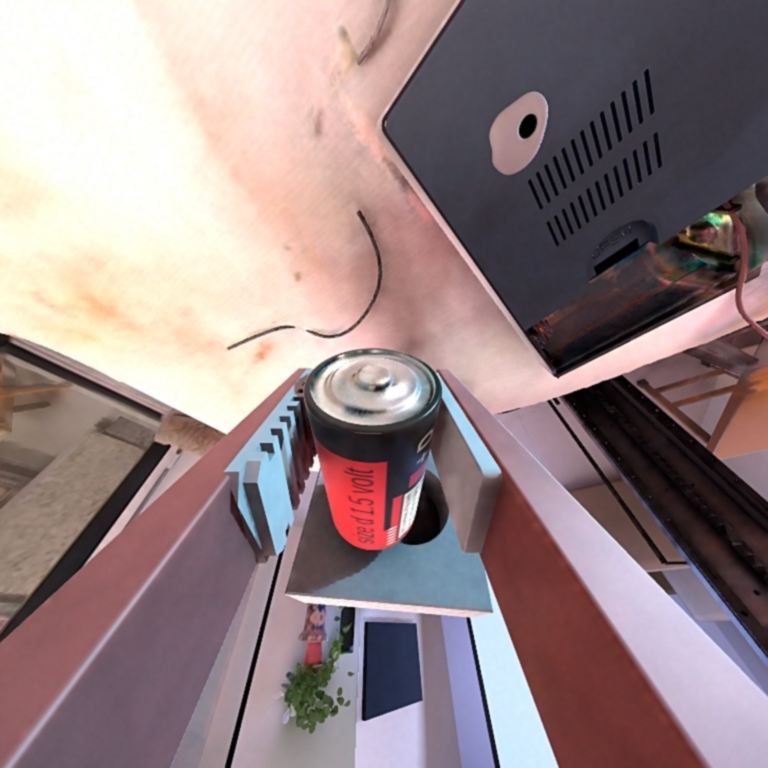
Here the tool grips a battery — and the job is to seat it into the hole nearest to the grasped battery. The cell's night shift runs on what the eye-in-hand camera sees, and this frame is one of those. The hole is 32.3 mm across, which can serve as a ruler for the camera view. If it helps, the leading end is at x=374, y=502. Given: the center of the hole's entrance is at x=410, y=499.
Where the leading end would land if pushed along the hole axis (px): x=374, y=511
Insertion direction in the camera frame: [-0.01, 0.73, 0.68]
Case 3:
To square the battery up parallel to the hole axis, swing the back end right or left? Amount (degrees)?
0°
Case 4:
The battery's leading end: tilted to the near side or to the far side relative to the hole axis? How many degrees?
Near side, 6°
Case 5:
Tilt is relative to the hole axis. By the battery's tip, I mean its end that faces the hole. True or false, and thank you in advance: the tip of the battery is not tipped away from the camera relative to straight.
True
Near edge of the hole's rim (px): x=408, y=544
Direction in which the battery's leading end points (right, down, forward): [-0.02, 0.80, 0.60]
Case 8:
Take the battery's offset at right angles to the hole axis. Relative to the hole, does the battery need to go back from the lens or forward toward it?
Back from the lens, 6.2 mm.
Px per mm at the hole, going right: 2.4
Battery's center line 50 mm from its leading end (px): x=373, y=403
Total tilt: 6°
